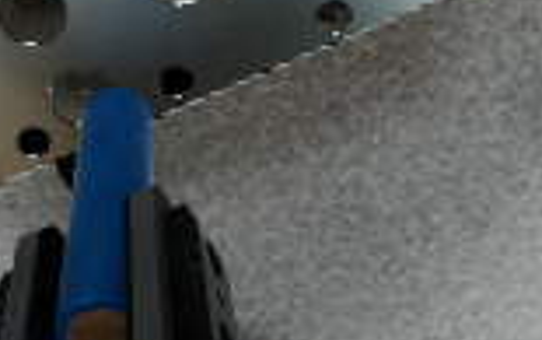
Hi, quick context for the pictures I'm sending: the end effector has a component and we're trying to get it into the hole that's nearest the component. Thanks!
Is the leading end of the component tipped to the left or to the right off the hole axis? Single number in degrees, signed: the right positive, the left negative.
0.8
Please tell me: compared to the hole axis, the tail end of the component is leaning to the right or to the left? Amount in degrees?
0.8° left
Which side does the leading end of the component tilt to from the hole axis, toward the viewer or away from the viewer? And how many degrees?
0.1° away
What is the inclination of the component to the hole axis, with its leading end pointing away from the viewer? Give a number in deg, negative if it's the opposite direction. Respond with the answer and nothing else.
0.1
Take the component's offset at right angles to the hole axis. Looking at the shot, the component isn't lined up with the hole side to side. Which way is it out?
Right
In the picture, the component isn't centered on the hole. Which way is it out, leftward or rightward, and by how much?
Rightward, 9 mm
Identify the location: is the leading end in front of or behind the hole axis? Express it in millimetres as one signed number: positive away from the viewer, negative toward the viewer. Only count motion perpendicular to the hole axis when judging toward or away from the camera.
-4
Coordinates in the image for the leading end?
(116,114)
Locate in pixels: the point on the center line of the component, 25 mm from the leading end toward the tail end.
(112,183)
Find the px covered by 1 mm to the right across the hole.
3.6
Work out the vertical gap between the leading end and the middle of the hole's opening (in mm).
12
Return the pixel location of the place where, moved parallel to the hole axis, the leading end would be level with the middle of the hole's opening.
(117,88)
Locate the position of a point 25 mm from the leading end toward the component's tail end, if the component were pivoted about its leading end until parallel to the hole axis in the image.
(114,183)
